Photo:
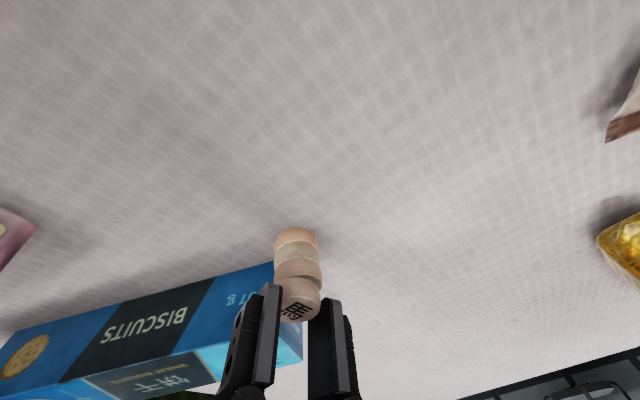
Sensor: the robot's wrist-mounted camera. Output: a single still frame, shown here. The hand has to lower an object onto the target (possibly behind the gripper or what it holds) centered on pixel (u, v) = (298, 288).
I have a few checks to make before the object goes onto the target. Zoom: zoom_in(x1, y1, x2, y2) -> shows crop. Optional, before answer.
zoom_in(240, 230, 340, 330)
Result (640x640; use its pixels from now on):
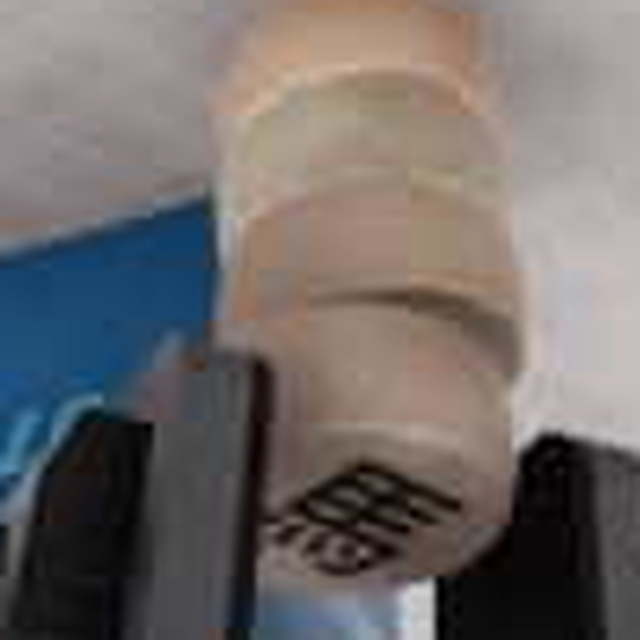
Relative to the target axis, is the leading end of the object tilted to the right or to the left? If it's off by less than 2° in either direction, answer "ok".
Right
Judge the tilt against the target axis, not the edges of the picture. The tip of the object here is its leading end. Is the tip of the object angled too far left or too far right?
Too far right
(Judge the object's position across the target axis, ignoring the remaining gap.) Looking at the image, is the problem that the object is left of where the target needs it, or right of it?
It's left of it.
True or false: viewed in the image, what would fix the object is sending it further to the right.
True
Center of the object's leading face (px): (349, 390)
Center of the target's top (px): (376, 374)
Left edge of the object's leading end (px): (190, 396)
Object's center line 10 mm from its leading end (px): (347, 513)
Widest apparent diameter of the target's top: 308 px
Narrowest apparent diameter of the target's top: 165 px
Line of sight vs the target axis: 59°
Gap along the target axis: 2.2 mm
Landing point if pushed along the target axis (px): (348, 365)
